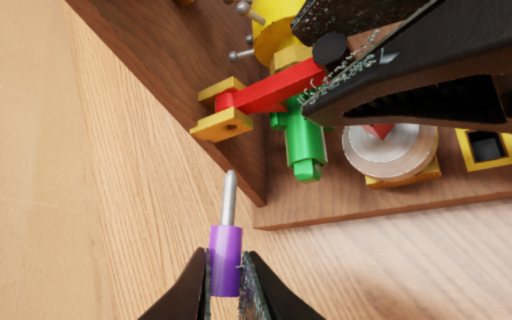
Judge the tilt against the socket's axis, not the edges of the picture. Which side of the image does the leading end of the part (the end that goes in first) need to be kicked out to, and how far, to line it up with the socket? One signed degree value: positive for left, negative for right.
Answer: 5.6°
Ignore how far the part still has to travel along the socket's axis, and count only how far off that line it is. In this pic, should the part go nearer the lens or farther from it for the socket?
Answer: Farther
